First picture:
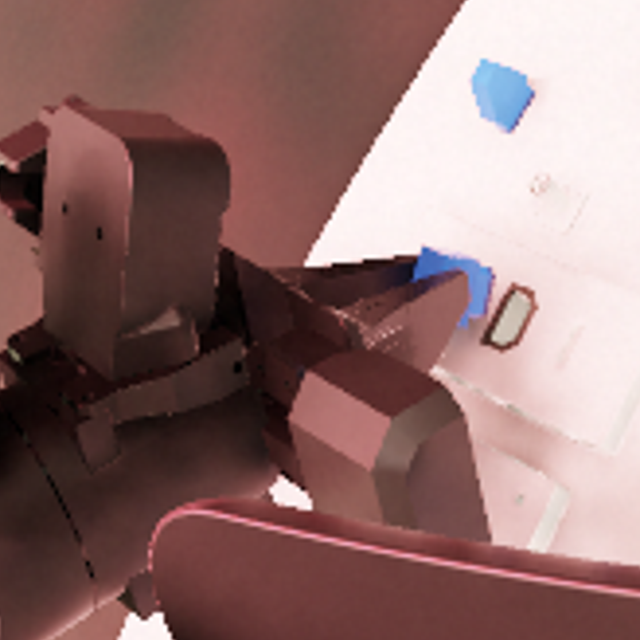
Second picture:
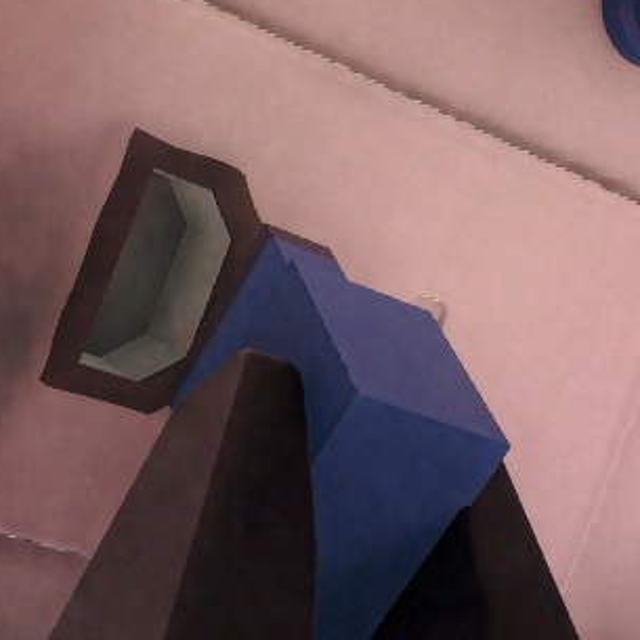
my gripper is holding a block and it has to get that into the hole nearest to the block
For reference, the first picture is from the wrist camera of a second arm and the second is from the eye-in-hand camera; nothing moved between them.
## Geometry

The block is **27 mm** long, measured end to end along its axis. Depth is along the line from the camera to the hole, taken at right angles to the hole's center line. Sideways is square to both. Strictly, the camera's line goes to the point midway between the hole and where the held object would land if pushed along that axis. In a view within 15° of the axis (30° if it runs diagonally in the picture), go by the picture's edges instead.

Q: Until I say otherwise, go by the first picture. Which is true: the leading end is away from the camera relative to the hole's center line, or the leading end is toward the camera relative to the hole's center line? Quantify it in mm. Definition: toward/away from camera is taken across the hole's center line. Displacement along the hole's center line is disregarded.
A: 0.5 mm toward
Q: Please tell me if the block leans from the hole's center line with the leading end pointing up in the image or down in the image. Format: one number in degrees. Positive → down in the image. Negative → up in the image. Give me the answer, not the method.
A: -22
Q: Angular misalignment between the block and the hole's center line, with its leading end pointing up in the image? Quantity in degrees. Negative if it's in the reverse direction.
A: +22
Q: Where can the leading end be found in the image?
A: (483, 292)
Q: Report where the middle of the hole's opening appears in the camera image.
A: (511, 318)
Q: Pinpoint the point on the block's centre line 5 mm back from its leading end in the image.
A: (472, 290)
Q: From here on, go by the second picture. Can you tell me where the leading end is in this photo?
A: (257, 324)
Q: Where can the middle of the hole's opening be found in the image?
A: (164, 282)
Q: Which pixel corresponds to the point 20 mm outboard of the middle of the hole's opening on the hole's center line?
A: (257, 325)
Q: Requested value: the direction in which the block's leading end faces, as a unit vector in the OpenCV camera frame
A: [-0.26, -0.50, 0.83]
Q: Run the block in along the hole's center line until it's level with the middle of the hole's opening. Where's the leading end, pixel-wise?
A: (170, 284)
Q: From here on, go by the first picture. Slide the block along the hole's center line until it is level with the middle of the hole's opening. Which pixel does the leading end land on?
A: (512, 319)
